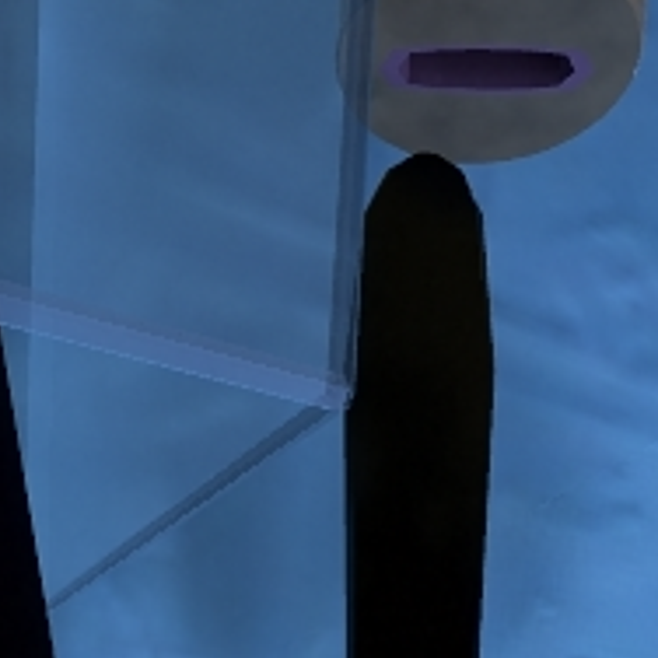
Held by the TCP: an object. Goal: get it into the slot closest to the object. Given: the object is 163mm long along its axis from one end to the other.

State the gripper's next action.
Swing the object's tail end 9° away from the camera, pivoting on its leading end. Move the object 5.1 mm right. Then slide it straight in.
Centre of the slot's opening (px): (485, 69)
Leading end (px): (425, 163)
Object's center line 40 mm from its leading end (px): (404, 581)
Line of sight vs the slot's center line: 56°
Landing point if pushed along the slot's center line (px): (430, 75)
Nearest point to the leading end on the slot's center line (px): (480, 159)
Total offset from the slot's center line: 5.1 mm
